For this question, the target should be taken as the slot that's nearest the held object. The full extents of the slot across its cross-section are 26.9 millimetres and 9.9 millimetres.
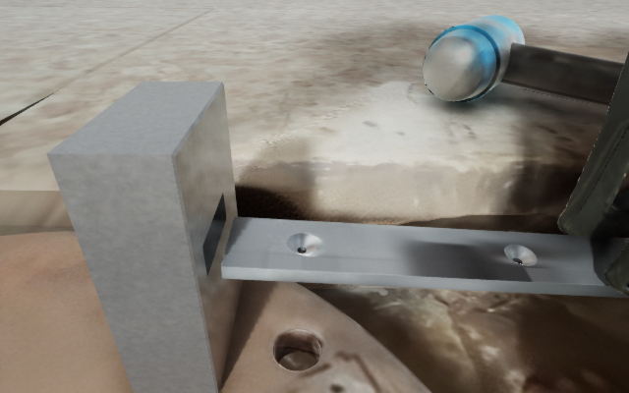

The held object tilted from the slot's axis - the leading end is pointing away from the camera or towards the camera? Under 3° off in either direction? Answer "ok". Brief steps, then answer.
Leading end at [227, 245]
50 mm back along its center line: [402, 254]
If it were straight, that would be at [403, 246]
The difference has a component of 1.6 px away from the camera
At about 0.8 px/mm, that's 1.6 / 0.8 = 2.0 mm
Its tail end leans asin(2.0 / 50) = 2° that way, so its leading end points towards the camera
Answer: ok
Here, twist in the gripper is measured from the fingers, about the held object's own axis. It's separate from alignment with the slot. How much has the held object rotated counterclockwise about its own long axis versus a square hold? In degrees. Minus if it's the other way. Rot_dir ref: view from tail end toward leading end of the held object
3
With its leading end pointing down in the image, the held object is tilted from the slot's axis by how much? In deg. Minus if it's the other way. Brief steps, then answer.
Leading end at [227, 245]
50 mm back along its center line: [402, 254]
If it were straight, that would be at [403, 246]
The difference has a component of 8.2 px down in the image
At about 3.52 px/mm, that's 8.2 / 3.52 = 2.3 mm
Its tail end leans asin(2.3 / 50) = 3° that way, so its leading end points up in the image
Answer: -3
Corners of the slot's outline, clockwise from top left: [223, 191], [226, 218], [207, 277], [202, 246]
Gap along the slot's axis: 3.0 mm
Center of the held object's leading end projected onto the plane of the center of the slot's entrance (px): [217, 245]
